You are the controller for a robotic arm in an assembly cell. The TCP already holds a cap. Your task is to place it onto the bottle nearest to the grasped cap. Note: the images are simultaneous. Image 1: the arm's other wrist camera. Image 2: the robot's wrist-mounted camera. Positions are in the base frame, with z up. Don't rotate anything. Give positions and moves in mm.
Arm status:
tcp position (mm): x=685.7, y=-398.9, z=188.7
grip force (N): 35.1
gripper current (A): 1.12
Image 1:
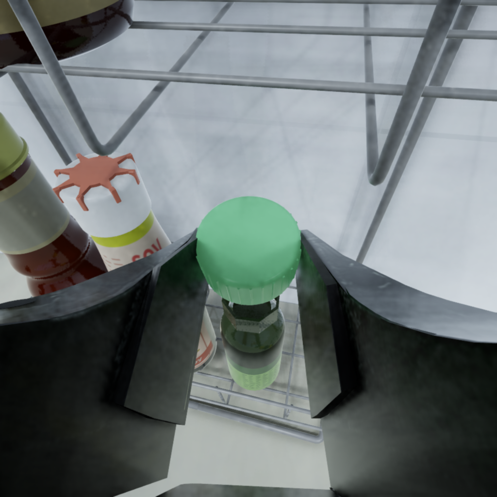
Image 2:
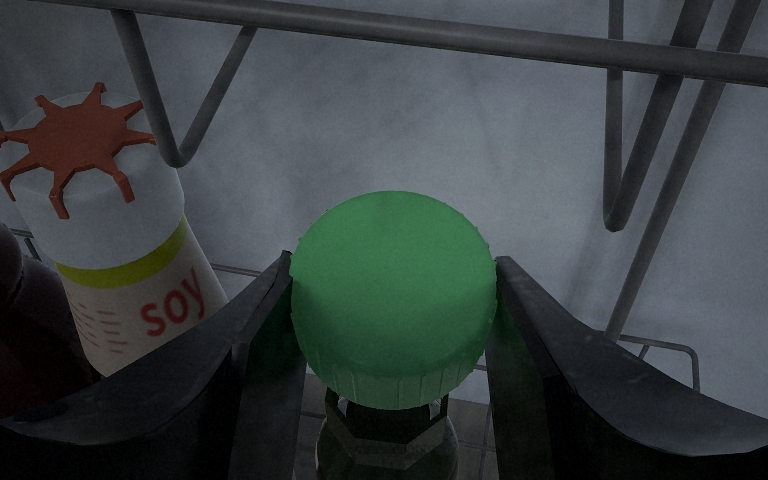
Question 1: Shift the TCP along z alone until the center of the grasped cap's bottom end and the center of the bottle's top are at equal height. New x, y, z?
x=685.7, y=-398.9, z=147.2

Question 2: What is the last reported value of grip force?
35.1 N

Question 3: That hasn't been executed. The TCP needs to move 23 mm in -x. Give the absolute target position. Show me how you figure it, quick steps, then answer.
Now at x=685.7, y=-398.9, z=188.7
Move by x=-23.0, y=0.0, z=0.0
x: 685.7 - 23.0 = 662.7
y: -398.9 + 0.0 = -398.9
z: 188.7 + 0.0 = 188.7
Answer: x=662.7, y=-398.9, z=188.7
